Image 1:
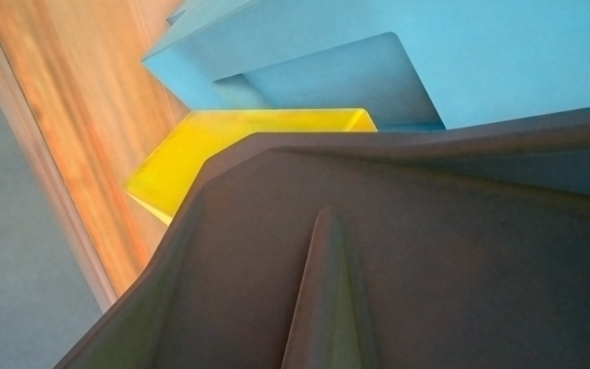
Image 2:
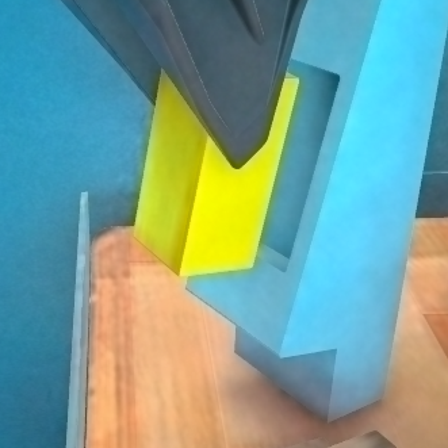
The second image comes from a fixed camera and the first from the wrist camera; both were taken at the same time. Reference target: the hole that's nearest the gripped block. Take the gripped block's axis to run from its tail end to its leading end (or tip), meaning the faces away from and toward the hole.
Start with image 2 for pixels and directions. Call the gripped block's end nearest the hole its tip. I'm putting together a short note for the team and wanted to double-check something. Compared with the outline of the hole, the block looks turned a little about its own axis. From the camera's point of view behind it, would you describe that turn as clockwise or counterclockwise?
Clockwise
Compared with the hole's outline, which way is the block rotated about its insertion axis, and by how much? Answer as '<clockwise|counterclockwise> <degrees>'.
clockwise 2
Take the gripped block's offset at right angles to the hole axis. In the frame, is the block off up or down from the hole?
up
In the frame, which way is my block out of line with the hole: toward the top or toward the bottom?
top
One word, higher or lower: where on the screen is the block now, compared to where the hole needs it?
higher
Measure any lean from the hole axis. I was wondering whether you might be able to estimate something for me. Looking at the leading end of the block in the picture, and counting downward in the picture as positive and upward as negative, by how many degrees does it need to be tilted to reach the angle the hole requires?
+2°
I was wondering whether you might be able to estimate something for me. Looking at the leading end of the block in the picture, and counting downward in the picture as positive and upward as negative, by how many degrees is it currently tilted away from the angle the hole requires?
-2°
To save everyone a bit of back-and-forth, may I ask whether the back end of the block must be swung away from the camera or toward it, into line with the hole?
Toward
